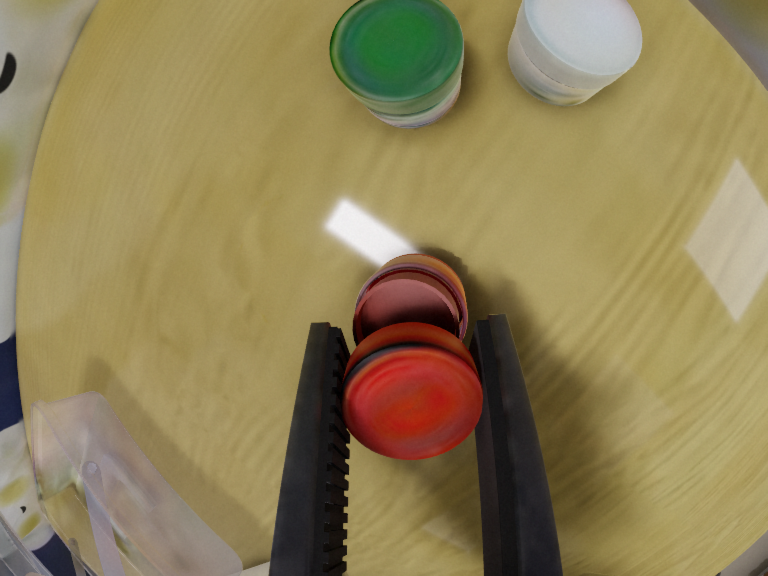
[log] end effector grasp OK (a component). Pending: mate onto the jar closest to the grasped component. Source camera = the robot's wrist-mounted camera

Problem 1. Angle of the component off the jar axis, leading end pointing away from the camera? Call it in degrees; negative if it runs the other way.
-1
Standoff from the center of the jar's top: 5.0 mm
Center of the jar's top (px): [405, 332]
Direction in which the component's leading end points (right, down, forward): [0.05, -0.28, 0.96]
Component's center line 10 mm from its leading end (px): [411, 404]
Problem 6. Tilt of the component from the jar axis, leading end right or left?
Left
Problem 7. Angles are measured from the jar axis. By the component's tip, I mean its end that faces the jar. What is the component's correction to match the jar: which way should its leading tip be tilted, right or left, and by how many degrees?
Right, 8 degrees
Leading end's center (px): [410, 382]
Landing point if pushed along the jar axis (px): [412, 373]
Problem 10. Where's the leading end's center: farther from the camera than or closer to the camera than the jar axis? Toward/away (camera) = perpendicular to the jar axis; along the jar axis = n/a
Farther
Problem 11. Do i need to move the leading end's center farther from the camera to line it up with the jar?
No
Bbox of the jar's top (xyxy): [352, 279, 459, 380]
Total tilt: 8 deg
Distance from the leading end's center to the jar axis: 12.0 mm
